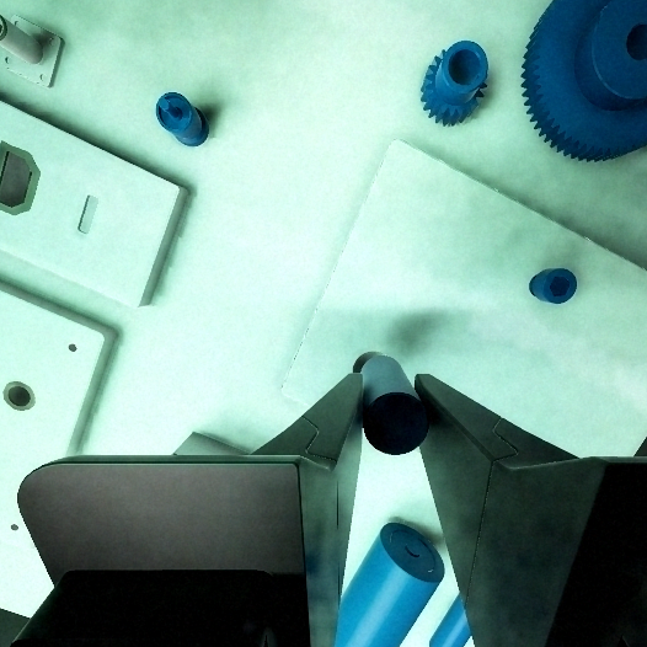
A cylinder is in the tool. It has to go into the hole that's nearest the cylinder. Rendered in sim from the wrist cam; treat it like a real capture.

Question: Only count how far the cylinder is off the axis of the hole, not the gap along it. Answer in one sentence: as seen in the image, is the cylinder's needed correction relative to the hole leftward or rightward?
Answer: Its needed correction is leftward.
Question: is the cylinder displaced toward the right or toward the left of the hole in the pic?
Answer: toward the right
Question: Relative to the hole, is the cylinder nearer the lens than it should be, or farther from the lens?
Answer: Nearer
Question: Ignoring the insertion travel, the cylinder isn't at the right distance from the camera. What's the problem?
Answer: It's too close to the camera.
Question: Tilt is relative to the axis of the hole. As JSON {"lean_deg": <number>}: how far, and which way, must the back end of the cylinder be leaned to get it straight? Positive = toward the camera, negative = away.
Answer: {"lean_deg": -2.9}
